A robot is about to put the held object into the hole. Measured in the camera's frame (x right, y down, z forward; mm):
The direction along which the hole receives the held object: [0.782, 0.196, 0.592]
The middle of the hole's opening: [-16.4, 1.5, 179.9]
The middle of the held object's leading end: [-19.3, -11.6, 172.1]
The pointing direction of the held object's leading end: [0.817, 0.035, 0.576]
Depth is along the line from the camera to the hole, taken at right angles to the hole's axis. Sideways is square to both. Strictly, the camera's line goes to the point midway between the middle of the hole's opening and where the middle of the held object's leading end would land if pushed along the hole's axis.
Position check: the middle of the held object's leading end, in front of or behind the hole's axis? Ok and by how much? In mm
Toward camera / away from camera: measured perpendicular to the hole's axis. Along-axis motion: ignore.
In front, 2.7 mm

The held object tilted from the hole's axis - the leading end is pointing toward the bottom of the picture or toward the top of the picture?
Up

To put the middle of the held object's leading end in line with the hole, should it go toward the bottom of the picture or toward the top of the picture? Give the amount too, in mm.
Down, 12.0 mm
